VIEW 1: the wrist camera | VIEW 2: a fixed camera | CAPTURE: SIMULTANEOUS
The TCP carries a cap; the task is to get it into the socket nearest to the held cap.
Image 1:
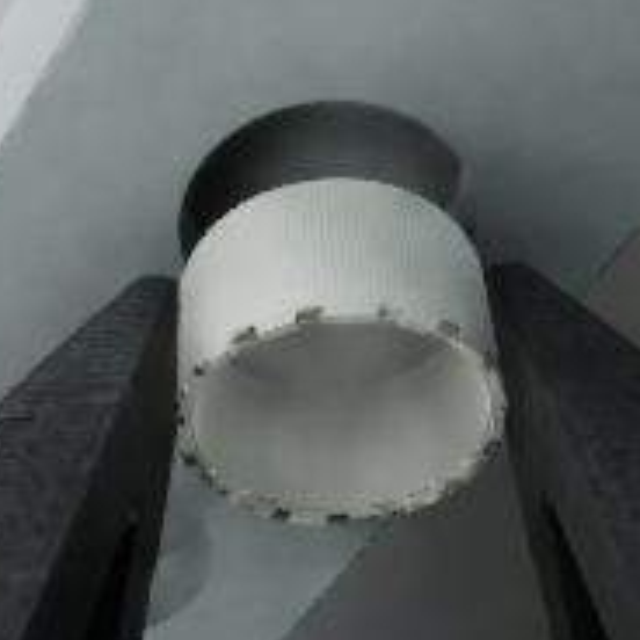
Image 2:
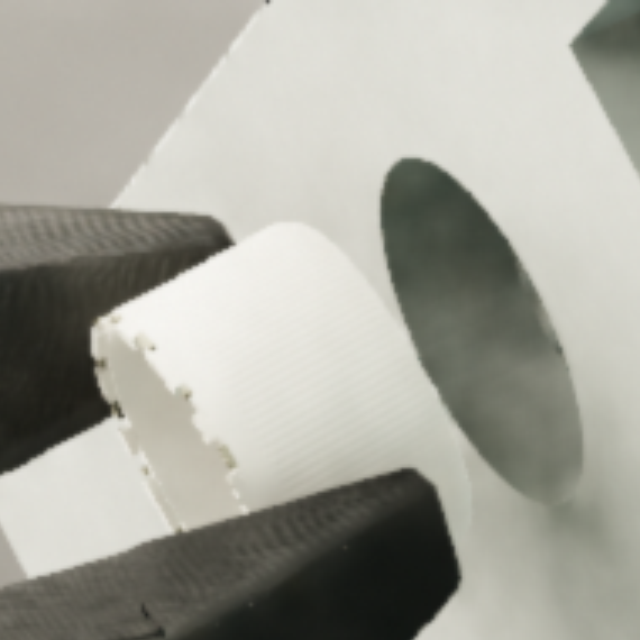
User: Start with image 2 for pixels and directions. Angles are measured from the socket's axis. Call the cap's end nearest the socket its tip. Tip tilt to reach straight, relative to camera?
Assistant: 6° away from the camera.
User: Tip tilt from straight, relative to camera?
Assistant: 6° toward the camera.
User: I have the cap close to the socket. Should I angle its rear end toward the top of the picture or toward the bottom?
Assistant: Top
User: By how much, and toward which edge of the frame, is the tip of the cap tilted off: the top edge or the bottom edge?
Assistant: 4° toward the top edge
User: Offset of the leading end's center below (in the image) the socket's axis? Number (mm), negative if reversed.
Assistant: 0
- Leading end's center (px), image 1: (330, 284)
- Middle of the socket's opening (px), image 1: (328, 227)
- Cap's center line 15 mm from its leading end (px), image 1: (340, 399)
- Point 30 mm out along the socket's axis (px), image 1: (352, 426)
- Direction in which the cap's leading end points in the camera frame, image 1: [-0.04, -0.66, 0.75]
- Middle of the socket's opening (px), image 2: (480, 332)
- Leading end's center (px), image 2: (380, 375)
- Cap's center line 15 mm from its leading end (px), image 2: (223, 465)
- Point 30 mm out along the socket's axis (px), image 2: (163, 483)
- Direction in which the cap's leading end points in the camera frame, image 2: [0.84, -0.49, 0.22]
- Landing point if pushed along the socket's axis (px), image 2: (477, 329)
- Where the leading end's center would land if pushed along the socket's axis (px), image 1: (324, 228)
